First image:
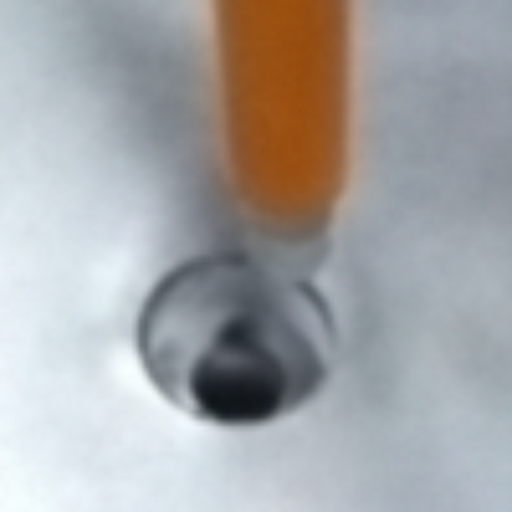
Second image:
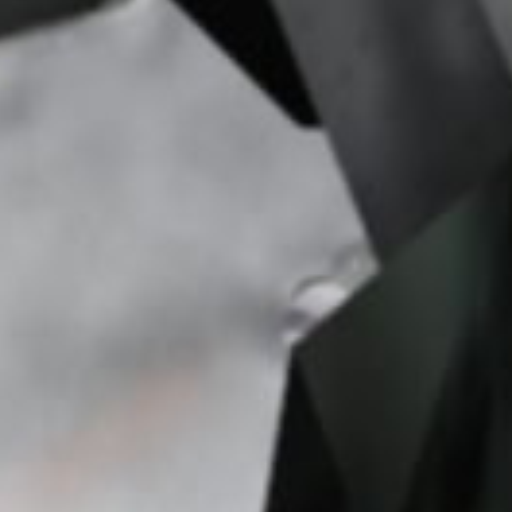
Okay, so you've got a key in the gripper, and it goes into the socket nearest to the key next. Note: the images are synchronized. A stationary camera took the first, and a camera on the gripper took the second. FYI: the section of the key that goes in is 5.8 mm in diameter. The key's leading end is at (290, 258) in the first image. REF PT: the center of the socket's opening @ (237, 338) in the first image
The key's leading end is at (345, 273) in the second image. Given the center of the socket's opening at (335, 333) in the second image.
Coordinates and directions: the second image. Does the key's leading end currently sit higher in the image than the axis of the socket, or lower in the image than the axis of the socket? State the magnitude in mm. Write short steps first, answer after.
Leading end at (345, 273), socket at (335, 333)
Gap along the axis ≈ 5.4 mm
Pushed straight in, it lands at (312, 296)
Its miss has a component of 43.4 px up in the image
Scale that way ≈ 9.23 px/mm
Offset = 43.4 / 9.23 = 4.7 mm
Final answer: 4.7 mm higher
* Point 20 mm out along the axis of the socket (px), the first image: (237, 187)
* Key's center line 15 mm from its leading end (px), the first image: (286, 134)
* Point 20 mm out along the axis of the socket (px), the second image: (458, 249)
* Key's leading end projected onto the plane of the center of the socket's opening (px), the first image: (289, 297)

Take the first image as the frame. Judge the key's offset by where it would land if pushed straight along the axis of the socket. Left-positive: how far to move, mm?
3.3 mm
